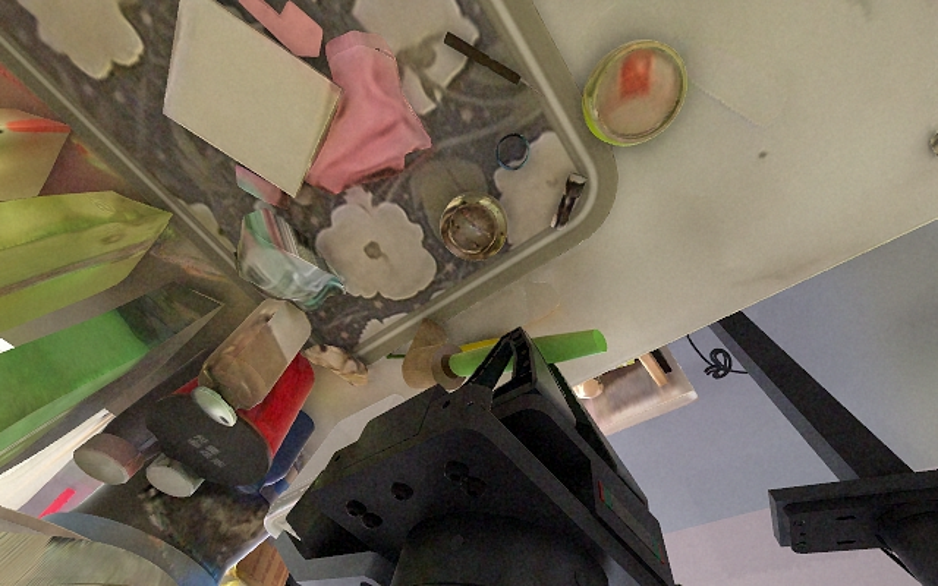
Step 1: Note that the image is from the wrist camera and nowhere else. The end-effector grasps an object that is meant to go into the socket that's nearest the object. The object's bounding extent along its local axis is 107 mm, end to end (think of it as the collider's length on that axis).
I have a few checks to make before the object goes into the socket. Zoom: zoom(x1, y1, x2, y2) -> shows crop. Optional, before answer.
zoom(370, 300, 520, 450)
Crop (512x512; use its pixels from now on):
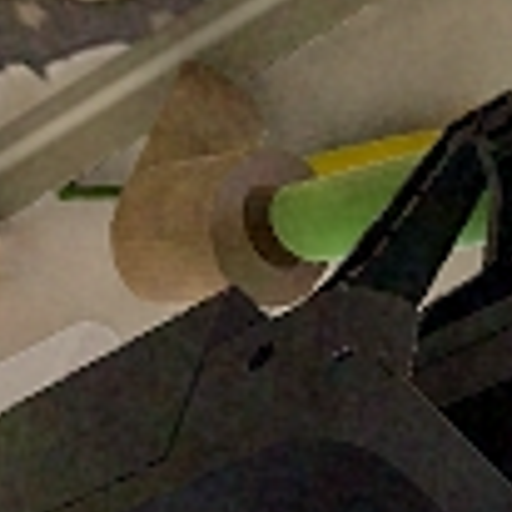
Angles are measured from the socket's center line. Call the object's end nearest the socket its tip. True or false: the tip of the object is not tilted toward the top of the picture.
True
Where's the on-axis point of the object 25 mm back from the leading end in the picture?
[372, 211]
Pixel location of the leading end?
[291, 225]
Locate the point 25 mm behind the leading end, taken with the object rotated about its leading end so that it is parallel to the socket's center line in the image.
[378, 218]
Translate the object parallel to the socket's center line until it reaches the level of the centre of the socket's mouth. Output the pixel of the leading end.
[276, 227]
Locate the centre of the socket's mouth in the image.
[274, 226]
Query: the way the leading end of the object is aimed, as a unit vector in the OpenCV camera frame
[-0.59, 0.26, 0.76]
